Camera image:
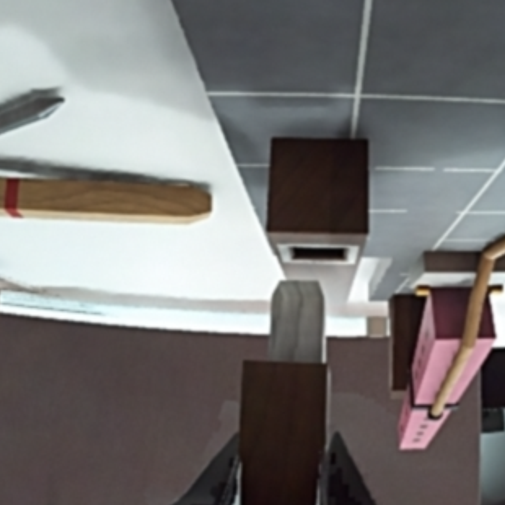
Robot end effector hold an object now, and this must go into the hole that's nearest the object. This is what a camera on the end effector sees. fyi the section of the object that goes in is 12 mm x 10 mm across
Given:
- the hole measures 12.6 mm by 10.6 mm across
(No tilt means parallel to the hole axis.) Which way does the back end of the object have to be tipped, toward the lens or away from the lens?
Away from the lens

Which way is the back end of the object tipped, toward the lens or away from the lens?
Toward the lens

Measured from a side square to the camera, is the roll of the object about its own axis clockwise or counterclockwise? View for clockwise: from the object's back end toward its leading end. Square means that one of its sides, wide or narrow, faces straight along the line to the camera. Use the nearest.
Counterclockwise

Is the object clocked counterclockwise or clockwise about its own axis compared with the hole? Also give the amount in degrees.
Counterclockwise, 2 degrees

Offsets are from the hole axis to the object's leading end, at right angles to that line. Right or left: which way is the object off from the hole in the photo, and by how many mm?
Left, 3 mm

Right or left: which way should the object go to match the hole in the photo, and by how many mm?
Right, 3 mm

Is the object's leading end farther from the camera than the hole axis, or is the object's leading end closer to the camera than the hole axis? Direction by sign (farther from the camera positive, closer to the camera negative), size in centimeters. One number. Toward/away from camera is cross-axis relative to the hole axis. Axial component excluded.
-0.2
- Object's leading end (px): (300, 286)
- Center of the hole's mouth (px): (318, 254)
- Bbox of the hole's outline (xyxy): [288, 246, 347, 261]
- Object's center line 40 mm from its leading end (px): (294, 490)
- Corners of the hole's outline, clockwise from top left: (288, 246), (347, 248), (345, 261), (292, 260)
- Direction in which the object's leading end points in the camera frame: [0.02, -0.92, 0.40]
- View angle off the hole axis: 78 degrees

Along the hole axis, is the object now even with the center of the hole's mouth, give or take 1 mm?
No
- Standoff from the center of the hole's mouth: 0.7 cm
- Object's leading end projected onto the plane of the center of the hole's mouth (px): (301, 252)
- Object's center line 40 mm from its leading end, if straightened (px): (296, 487)
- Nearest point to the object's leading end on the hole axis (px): (317, 288)
